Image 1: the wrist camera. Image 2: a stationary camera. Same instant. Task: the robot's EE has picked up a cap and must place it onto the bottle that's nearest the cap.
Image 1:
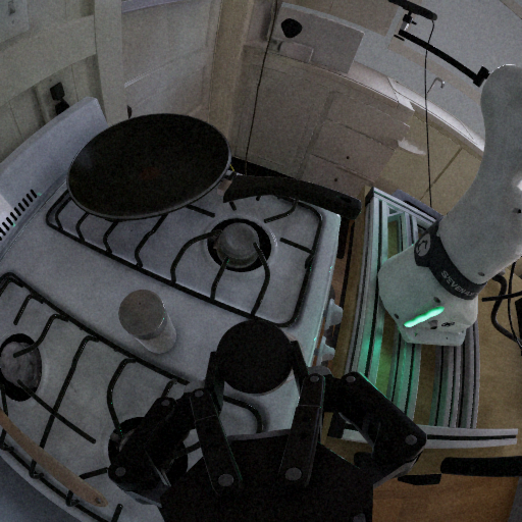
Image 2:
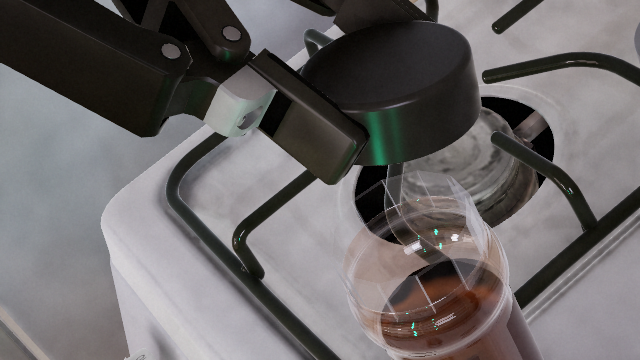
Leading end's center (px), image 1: [255, 361]
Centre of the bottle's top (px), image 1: [283, 353]
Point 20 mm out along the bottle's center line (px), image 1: [290, 348]
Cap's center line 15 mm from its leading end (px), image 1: [254, 356]
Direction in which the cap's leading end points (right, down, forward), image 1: [0.04, 0.56, 0.83]
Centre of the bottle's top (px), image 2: [397, 226]
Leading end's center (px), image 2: [395, 117]
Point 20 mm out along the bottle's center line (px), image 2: [371, 177]
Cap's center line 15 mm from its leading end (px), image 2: [385, 72]
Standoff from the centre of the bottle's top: 18 mm
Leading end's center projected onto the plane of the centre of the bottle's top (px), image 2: [416, 160]
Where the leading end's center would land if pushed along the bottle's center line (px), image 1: [252, 364]
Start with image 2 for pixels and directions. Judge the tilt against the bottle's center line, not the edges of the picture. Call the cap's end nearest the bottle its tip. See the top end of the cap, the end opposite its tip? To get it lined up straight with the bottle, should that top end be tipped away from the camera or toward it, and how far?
Toward the camera, 5 degrees.
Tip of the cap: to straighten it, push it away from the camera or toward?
Away
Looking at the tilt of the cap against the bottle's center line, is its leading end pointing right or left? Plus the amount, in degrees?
Left, 12°
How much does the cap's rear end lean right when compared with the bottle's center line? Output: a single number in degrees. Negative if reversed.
+12
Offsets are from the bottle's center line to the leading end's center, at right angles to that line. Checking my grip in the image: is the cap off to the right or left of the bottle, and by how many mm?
Right, 14 mm
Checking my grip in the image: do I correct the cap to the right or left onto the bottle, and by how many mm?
Left, 14 mm
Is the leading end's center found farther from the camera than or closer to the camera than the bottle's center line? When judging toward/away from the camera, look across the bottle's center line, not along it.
Farther
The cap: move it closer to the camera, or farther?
Closer
